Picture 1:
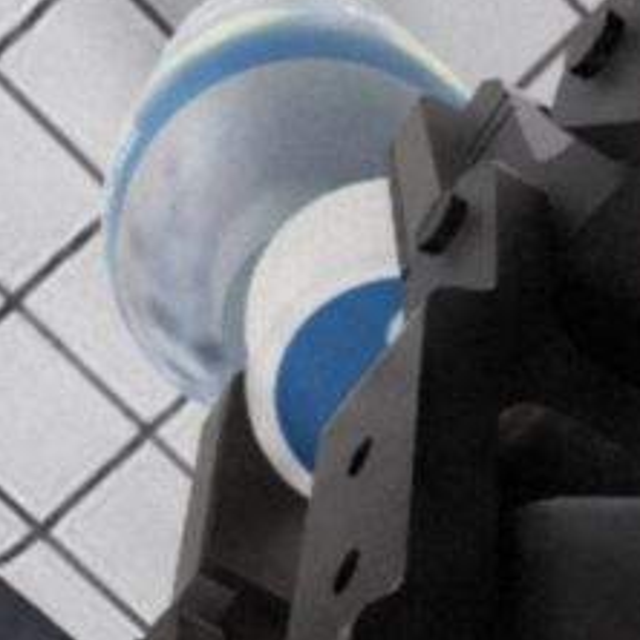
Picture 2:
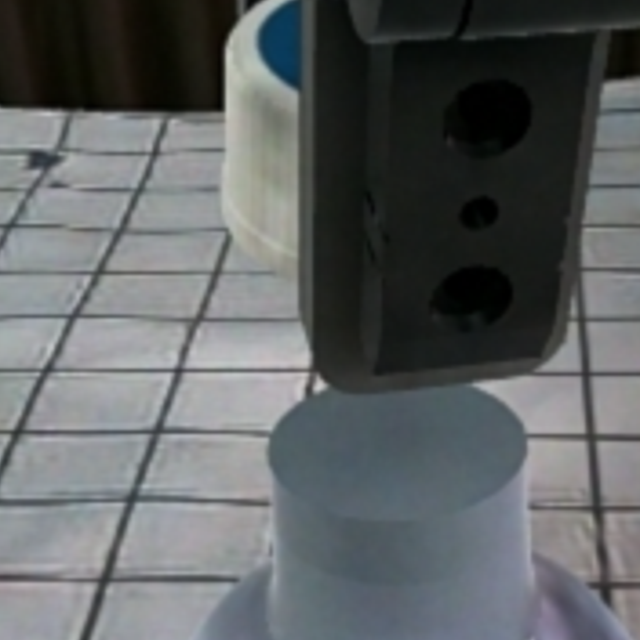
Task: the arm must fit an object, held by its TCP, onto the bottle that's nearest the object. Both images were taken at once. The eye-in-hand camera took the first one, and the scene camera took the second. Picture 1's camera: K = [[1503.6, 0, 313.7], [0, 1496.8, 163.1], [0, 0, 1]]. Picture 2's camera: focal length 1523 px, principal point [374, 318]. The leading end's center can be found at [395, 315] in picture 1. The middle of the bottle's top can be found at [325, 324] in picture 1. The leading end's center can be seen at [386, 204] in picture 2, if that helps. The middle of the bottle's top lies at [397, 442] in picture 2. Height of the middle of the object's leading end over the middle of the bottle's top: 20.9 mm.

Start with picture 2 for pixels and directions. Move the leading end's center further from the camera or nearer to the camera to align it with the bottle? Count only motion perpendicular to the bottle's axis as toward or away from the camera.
nearer
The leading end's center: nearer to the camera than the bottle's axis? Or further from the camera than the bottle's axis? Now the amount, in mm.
further, 9.4 mm
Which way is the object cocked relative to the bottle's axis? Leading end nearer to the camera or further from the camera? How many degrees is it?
further, 8.9°
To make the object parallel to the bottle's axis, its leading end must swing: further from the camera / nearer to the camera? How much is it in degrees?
nearer, 8.9°
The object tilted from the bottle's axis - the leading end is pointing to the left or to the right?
left
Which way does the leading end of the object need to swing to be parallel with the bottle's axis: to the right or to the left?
right
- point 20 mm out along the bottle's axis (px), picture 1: [334, 377]
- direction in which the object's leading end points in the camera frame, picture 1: [-0.01, -0.35, 0.94]
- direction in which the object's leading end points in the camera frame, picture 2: [-0.05, 0.78, 0.62]
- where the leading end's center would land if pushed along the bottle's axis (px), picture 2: [394, 390]
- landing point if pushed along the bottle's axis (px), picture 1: [379, 267]
